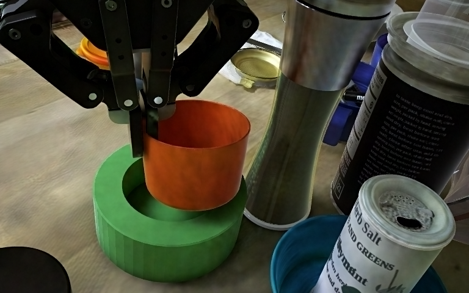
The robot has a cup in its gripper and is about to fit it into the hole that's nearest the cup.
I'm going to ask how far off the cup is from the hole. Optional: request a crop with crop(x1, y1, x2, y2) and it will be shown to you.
crop(80, 20, 320, 260)
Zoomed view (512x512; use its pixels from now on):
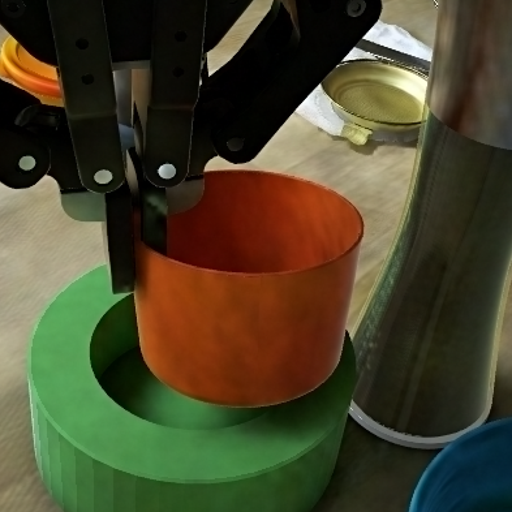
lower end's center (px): (241, 353)
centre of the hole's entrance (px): (197, 348)
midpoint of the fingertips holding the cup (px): (135, 268)
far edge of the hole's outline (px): (206, 280)
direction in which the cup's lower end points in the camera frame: [-0.08, 0.87, 0.49]
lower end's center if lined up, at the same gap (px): (198, 336)
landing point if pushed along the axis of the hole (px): (240, 364)
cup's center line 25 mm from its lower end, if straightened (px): (248, 297)

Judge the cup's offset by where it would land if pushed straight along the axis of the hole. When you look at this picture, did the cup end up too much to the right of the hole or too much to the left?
right

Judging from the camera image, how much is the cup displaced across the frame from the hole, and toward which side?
15.0 mm toward the right

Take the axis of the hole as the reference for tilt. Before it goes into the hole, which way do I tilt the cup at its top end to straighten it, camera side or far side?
Camera side

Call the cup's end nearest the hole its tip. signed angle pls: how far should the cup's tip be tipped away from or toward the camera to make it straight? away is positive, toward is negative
+11°

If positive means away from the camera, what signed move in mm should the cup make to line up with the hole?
+5.6 mm
